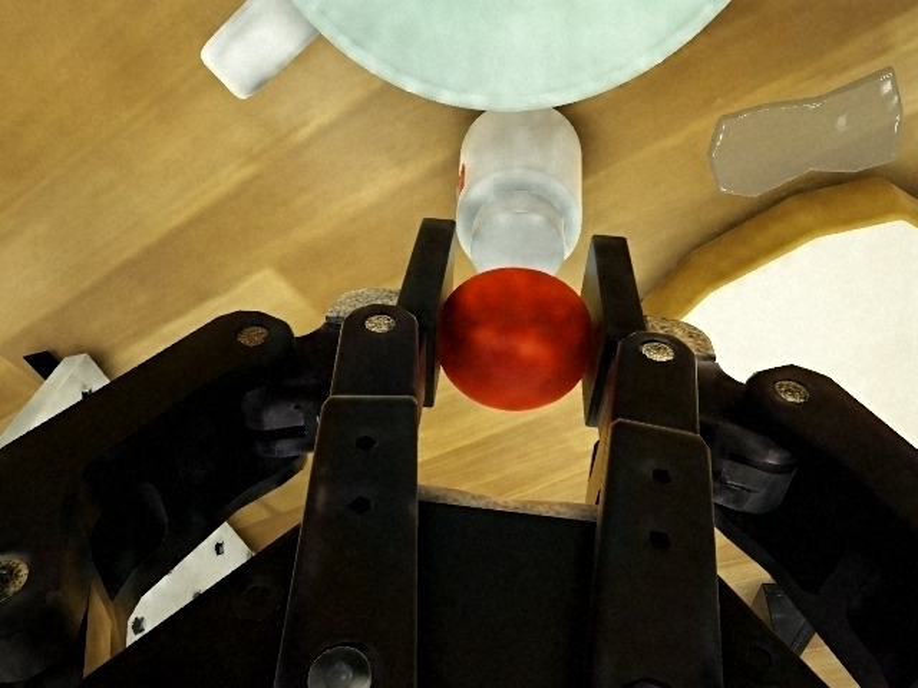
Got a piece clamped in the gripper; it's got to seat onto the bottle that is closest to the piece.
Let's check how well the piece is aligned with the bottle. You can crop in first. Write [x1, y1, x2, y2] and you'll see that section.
[370, 130, 650, 410]
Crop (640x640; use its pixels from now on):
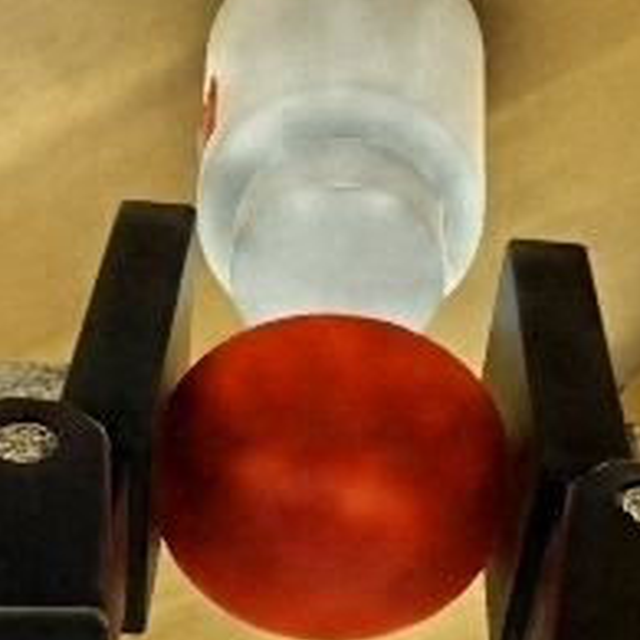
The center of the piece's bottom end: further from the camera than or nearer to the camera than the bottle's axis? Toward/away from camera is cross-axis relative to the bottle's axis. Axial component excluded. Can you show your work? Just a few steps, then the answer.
Leading end at (330, 460), bottle at (336, 282)
Gap along the axis ≈ 31.7 mm
Pushed straight on, it lands at (336, 260)
Its miss has a component of 22.4 px nearer to the camera
Scale that way ≈ 8.48 px/mm
Offset = 22.4 / 8.48 = 2.6 mm
Answer: nearer
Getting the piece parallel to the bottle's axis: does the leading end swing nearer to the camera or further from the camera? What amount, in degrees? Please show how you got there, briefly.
If it were straight, the piece would be seen about 39° from end-on
It's seen about 37° from end-on
Its tail end leans 39 - 37 = 2° nearer to the camera, so its leading end points further from the camera
Answer: 2 degrees nearer
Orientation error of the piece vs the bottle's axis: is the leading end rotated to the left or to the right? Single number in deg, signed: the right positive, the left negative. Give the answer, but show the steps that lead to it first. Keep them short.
Leading end at (330, 460)
10 mm back along its center line: (325, 536)
If it were straight, that would be at (327, 540)
The difference has a component of 1.7 px to the left
At about 12.62 px/mm, that's 1.7 / 12.62 = 0.1 mm
Its tail end leans asin(0.1 / 10) = 1° that way, so its leading end points to the right
Answer: 1
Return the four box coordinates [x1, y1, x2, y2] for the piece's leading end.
[155, 309, 509, 593]
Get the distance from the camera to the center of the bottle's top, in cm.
15.8 cm
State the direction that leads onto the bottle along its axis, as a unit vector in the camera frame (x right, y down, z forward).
[0.08, -0.65, 0.76]
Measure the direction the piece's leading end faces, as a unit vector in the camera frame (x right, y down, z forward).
[0.10, -0.61, 0.79]
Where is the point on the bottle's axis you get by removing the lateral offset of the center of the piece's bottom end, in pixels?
(329, 484)
